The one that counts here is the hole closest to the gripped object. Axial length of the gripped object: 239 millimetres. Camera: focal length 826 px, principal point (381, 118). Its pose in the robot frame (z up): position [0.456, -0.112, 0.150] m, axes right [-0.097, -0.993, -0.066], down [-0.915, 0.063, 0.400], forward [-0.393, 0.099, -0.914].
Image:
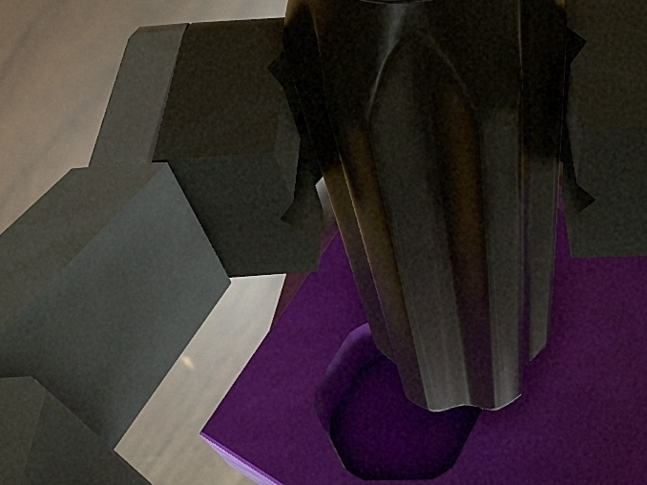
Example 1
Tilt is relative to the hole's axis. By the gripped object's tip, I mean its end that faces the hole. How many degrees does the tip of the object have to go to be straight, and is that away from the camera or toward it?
3°, away from the camera

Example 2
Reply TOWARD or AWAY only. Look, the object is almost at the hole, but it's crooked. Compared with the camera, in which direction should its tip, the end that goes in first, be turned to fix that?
AWAY

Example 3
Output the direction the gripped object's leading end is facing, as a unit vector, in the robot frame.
[-0.90, -0.01, -0.44]

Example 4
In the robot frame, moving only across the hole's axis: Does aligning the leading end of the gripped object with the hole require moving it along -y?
No

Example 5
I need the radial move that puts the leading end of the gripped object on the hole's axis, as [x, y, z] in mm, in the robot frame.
[-2.2, 9.4, 4.0]

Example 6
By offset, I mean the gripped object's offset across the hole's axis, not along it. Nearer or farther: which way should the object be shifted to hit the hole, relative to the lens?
Nearer

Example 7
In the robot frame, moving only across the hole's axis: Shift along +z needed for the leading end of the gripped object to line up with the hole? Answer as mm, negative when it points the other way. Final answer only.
4

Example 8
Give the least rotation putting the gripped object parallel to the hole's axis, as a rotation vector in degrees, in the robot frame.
[0, -3, -1]
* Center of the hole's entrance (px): (398, 396)
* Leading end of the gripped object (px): (462, 343)
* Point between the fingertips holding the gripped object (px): (430, 44)
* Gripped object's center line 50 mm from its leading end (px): (431, 94)
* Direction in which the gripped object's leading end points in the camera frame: [0.13, 0.65, 0.75]
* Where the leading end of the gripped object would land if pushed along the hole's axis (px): (464, 361)
